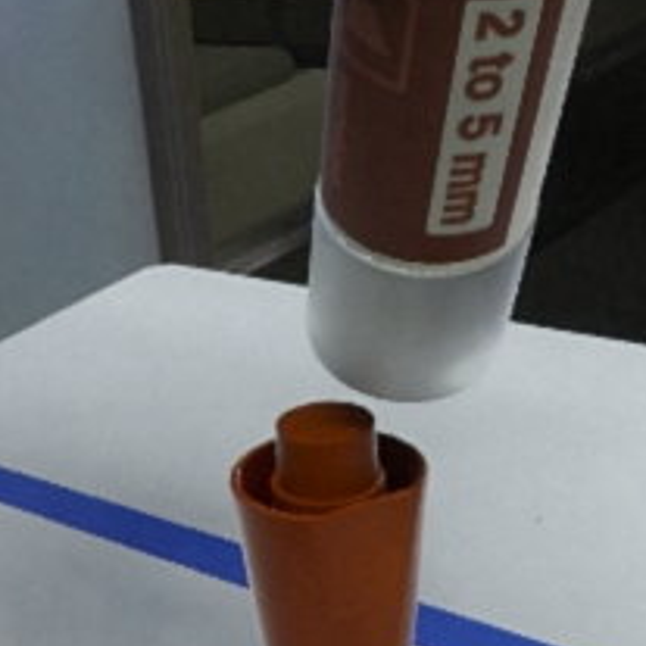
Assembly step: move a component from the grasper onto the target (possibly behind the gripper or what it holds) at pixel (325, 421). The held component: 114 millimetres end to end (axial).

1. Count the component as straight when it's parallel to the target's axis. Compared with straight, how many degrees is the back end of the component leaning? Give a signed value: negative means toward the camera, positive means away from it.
-27.2°

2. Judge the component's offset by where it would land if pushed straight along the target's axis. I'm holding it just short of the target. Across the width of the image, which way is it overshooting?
To the right.

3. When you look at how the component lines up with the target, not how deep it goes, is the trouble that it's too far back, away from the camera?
Yes

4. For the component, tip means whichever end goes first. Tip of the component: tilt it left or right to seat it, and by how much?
Right by 6.3°
